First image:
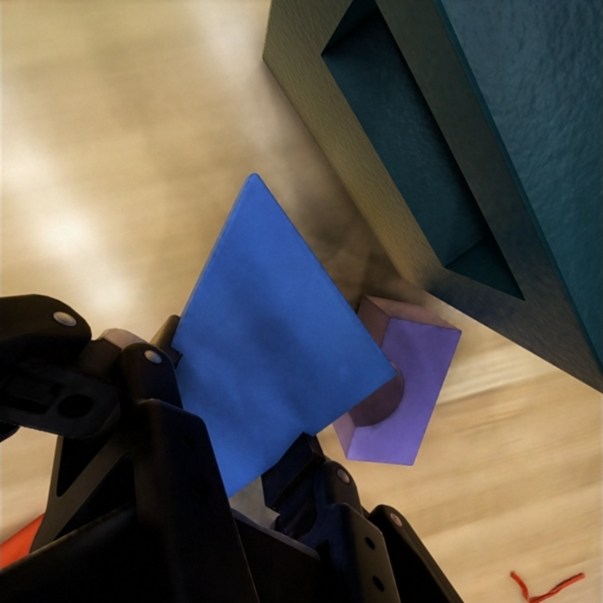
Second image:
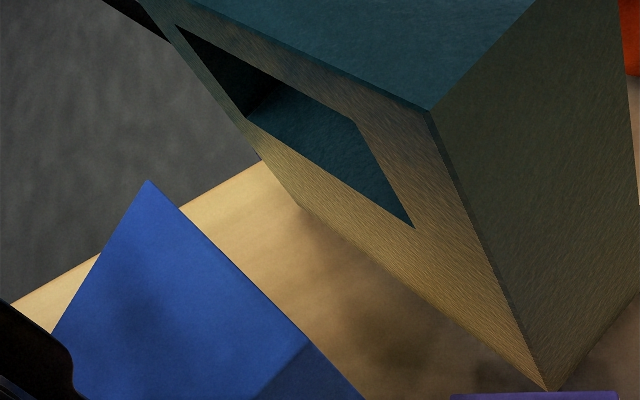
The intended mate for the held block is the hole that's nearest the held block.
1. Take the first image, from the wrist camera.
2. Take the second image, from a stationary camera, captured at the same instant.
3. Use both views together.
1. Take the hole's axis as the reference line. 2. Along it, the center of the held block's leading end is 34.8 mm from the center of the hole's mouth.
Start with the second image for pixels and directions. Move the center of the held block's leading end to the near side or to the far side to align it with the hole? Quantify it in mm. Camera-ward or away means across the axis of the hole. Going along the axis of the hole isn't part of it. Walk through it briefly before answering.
The second image: leading end at (252, 283), hole at (286, 119)
The first image: leading end at (321, 271), hole at (417, 170)
Let g be the gap along the axis, d the offset away from the second image's camera, and s the offset to the right in the second image
s ≈ 22.8 mm
In the second image it looks 34.6 mm out along the axis: 0.98 g + 0.21 d - 0.02 s = 34.6
In the first image it looks 7.3 mm across the axis (down is positive): -0.87 d + 0.49 s = 7.3
Solving: g = 34.8 mm, d = 4.5 mm
Final answer: 4.5 mm to the near side

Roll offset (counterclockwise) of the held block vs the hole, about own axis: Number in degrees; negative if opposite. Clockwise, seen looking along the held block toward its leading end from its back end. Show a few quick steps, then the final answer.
Across its leading end, its midline runs from (184, 215) to (345, 376)
Matched to the hole, that would run from (185, 216) to (344, 375)
So it's rolled about 1° clockwise
Final answer: -1

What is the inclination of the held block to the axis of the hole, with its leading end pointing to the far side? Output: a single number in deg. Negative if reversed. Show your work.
Leading end at (252, 283)
30 mm back along its center line: (162, 372)
If it were straight, that would be at (165, 374)
The difference has a component of 0.3 px to the near side
At about 0.84 px/mm, that's 0.3 / 0.84 = 0.4 mm
Its back end leans asin(0.4 / 30) = 1° that way, so its leading end points to the far side
Final answer: 1
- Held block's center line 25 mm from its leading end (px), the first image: (260, 316)
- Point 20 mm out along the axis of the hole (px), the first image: (354, 217)
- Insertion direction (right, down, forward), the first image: [0.80, -0.60, -0.06]
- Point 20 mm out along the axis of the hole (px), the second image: (229, 175)
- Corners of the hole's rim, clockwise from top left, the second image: (172, 22), (353, 120), (416, 230), (245, 118)
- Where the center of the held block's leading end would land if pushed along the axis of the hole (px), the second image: (347, 185)
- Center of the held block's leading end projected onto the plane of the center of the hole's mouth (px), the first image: (407, 206)

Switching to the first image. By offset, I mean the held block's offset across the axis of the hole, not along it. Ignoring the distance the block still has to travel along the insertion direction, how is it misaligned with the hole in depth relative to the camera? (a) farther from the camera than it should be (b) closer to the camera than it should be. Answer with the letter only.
a

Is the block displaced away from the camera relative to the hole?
Yes

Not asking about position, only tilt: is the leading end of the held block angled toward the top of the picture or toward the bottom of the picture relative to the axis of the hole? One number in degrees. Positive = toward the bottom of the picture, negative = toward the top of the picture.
0

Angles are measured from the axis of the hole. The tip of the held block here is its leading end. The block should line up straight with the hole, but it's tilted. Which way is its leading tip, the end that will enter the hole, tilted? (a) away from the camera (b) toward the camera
a

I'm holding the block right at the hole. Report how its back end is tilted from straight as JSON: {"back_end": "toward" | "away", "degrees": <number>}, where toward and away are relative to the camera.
{"back_end": "toward", "degrees": 2}
